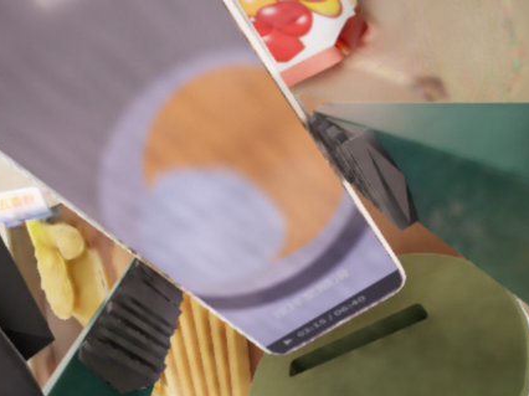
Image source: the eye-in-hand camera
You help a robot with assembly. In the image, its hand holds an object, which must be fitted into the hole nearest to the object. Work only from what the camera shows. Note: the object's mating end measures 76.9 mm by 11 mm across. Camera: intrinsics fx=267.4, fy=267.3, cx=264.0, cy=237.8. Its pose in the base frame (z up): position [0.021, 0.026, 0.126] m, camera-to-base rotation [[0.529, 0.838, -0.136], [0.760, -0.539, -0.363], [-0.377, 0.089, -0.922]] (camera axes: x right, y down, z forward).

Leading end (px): [336, 318]
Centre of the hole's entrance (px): [350, 342]
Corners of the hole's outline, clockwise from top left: [290, 361], [420, 301], [429, 317], [288, 378]
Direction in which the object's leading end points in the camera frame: [0.61, 0.64, 0.46]
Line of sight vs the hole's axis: 53 deg
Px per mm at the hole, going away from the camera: 1.3
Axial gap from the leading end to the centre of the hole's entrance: 16 mm
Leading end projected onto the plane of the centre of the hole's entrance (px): [354, 340]

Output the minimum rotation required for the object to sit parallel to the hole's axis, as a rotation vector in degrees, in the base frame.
[1, -17, 2]

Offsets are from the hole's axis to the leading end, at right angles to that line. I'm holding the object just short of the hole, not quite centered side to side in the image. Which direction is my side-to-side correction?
Leftward.

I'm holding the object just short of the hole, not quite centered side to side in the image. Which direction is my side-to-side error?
Rightward.

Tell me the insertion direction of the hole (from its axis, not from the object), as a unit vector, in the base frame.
[0.94, 0.00, -0.33]

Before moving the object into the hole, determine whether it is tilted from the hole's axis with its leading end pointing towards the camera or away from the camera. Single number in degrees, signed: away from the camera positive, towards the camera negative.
17

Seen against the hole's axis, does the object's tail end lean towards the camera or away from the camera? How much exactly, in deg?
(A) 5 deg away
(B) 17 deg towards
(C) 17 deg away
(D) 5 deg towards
B

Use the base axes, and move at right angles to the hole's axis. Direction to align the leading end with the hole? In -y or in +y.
-y

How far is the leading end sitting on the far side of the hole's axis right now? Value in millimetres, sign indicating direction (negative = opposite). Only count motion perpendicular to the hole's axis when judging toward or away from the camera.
-1

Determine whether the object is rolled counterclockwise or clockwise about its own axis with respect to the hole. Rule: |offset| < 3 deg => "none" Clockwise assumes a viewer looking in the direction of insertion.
Counterclockwise

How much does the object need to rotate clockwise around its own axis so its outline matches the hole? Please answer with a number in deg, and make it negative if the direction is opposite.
7
